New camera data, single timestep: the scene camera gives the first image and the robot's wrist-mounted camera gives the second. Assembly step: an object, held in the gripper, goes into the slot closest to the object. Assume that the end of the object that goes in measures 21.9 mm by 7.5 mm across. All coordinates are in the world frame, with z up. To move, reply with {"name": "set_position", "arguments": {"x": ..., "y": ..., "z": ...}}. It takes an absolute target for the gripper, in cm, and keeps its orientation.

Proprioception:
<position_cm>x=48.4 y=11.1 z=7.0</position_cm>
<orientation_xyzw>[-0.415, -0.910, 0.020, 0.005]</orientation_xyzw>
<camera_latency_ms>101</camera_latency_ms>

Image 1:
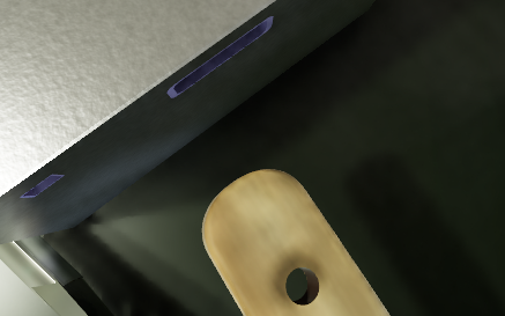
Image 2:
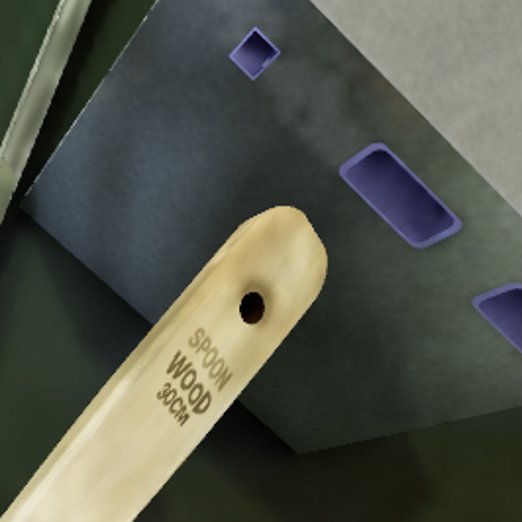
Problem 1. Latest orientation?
[-0.415, -0.910, 0.020, 0.005]
